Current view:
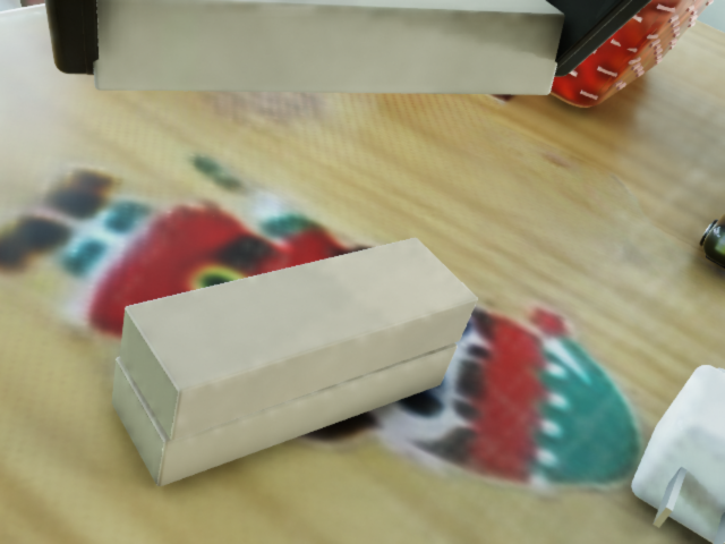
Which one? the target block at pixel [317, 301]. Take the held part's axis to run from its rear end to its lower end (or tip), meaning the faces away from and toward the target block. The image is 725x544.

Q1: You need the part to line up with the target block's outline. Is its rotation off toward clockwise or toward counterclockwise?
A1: It's off toward clockwise.
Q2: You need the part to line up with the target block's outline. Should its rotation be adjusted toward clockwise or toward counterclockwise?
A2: It should be adjusted toward counterclockwise.
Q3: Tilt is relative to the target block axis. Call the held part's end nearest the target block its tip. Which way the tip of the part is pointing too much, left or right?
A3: It points too much to the right.
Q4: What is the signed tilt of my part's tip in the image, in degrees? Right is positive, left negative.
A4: 8.1°
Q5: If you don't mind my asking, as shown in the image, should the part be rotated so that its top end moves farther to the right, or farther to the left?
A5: Its top end should move 8.1° farther to the right.
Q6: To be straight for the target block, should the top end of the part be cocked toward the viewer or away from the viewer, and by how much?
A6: Toward the viewer, 3.9°
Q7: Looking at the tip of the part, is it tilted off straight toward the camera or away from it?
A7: Toward
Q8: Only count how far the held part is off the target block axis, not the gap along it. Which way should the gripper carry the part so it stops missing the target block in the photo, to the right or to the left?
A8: It should carry it to the right.
